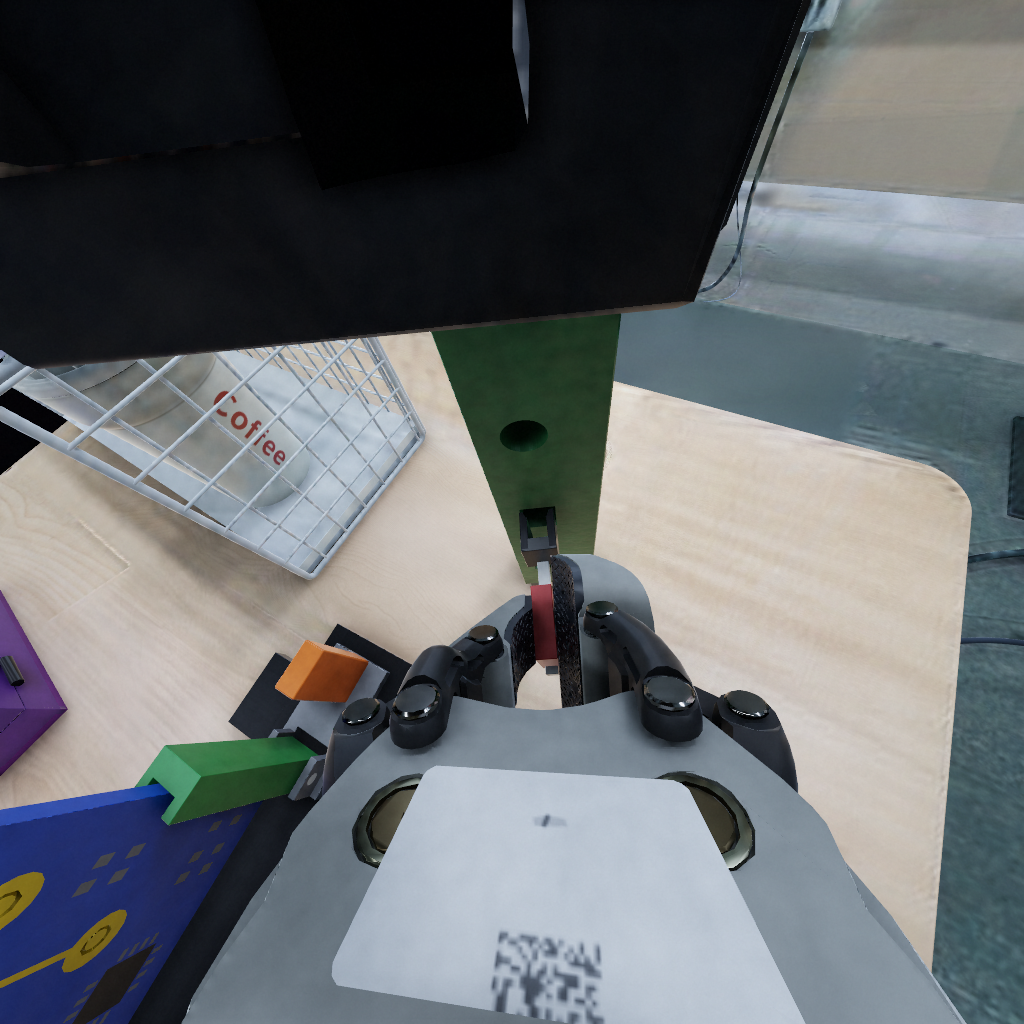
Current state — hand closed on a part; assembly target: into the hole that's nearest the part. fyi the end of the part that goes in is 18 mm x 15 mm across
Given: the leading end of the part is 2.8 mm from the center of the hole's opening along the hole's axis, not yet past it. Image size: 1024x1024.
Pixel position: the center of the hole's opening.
(538,517)
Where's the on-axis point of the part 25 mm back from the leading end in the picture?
(542,571)
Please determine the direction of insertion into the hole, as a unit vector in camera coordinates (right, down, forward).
[-0.03, -0.88, 0.48]
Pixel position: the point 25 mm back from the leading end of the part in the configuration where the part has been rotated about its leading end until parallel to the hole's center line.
(542,571)
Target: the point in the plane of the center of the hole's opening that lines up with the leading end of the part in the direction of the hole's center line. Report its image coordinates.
(537,514)
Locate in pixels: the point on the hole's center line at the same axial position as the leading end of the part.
(539,523)
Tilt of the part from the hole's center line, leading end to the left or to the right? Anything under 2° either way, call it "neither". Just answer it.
neither
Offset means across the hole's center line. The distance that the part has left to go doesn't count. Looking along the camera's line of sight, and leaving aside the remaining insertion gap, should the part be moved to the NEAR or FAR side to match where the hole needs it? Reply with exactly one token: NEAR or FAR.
FAR
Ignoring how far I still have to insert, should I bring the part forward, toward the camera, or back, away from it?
I should bring it back.
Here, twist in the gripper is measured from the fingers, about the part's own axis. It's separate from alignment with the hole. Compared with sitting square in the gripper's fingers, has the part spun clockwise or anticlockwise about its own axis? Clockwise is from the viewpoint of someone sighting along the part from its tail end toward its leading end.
anticlockwise
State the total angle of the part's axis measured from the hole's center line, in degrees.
1°
